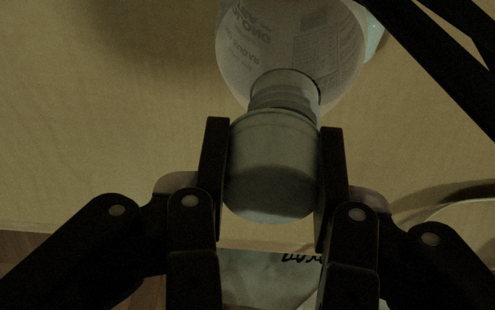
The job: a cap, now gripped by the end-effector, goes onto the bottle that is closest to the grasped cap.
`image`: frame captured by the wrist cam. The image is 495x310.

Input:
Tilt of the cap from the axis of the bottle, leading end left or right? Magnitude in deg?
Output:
left, 2°
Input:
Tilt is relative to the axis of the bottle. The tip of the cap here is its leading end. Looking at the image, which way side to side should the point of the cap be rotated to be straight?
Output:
Right
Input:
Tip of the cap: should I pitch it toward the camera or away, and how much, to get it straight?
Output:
Away, 6°
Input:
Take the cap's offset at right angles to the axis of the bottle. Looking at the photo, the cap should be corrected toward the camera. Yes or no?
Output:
No
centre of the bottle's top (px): (281, 134)
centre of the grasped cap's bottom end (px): (273, 141)
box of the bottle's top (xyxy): [246, 106, 317, 159]
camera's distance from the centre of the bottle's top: 19.7 cm
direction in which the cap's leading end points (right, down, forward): [0.07, -0.76, 0.64]
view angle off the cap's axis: 49°
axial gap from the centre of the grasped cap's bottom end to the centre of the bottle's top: 9.4 mm
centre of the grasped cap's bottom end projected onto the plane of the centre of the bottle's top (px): (275, 123)
